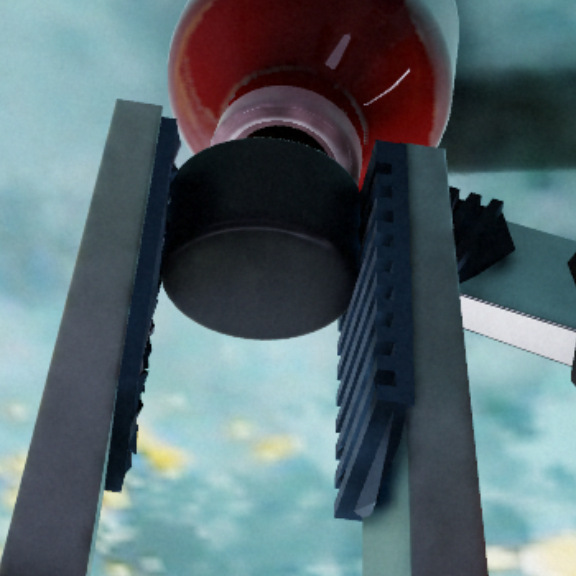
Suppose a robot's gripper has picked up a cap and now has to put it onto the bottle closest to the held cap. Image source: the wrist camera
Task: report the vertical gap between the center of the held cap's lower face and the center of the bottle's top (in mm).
12 mm
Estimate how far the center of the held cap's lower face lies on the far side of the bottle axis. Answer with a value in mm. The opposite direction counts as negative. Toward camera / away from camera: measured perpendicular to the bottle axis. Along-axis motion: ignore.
-2
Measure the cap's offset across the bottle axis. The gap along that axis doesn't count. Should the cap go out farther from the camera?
Yes
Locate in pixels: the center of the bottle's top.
(282, 172)
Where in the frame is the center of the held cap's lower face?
(265, 203)
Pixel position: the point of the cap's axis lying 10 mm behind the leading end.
(260, 262)
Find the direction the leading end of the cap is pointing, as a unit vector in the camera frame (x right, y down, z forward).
[0.05, -0.75, 0.66]
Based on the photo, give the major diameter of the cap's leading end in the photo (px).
194 px
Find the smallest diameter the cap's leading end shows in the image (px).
127 px
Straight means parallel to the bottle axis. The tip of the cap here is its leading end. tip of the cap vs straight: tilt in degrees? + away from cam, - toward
-14°
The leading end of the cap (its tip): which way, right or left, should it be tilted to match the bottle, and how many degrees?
Right, 10°
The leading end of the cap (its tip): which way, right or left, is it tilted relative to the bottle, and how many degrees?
Left, 10°
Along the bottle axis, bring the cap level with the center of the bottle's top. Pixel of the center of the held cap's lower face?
(279, 156)
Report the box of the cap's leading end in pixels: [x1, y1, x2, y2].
[168, 135, 362, 264]
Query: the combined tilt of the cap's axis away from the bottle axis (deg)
17°
